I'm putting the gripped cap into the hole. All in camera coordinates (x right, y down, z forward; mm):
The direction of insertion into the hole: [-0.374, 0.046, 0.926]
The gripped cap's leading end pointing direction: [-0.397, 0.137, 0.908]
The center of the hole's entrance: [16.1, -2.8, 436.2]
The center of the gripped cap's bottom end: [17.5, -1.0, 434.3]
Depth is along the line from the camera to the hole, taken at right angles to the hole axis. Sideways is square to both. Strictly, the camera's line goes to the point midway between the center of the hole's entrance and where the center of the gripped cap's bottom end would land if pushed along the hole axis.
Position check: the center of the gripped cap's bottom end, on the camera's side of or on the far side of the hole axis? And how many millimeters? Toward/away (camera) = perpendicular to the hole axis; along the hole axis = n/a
Far side, 0.3 mm
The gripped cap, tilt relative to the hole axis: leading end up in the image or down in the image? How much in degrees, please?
Down, 5°
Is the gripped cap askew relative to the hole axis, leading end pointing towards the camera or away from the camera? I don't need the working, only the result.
Towards
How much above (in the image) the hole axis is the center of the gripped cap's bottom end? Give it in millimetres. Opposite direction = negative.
-1.9
